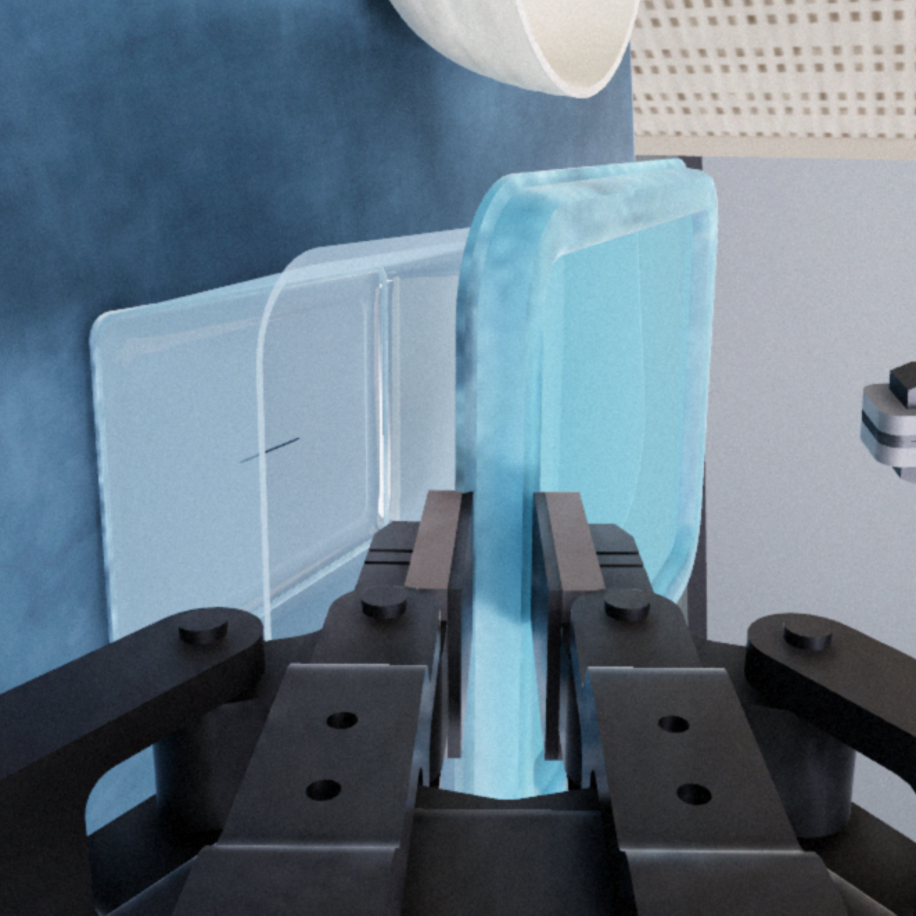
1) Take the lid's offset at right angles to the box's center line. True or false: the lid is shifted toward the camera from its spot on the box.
True
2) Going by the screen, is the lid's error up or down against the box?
The error is up on the screen.
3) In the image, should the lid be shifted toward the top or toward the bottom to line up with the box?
Toward the bottom
